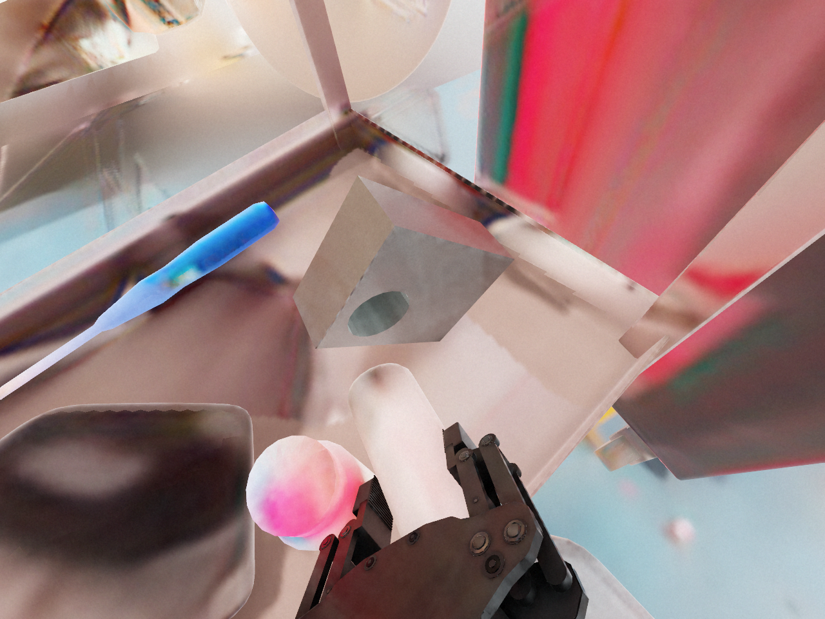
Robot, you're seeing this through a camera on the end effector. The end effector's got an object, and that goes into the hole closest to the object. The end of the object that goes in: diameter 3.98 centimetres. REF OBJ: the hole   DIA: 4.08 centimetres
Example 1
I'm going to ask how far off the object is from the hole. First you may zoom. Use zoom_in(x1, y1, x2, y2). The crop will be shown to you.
zoom_in(180, 229, 570, 619)
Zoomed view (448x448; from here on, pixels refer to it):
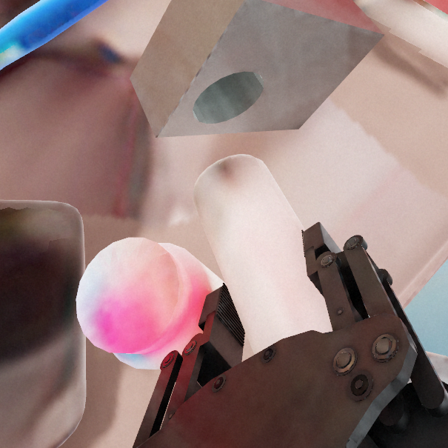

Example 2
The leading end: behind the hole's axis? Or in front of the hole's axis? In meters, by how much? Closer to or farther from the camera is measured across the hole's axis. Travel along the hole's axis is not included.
Behind, 0.0123 m

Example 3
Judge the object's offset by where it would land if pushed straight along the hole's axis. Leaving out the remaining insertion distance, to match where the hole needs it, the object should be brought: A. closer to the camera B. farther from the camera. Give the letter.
A

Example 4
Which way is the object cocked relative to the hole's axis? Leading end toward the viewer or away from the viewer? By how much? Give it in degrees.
Away, 13.3°

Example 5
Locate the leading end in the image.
(228, 179)

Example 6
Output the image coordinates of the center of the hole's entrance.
(229, 98)

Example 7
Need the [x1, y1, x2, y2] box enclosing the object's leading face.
[192, 153, 261, 204]

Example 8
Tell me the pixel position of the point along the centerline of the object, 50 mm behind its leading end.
(273, 269)

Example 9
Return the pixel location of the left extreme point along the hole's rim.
(194, 118)

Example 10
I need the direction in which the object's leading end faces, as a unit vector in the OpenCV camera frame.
[-0.44, -0.60, 0.67]

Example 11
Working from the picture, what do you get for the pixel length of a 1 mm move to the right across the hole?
1.9

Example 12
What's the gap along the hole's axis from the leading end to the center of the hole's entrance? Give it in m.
0.0336 m

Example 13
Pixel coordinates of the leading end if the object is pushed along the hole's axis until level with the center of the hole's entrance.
(201, 127)

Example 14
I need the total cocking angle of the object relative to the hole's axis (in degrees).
13.3°
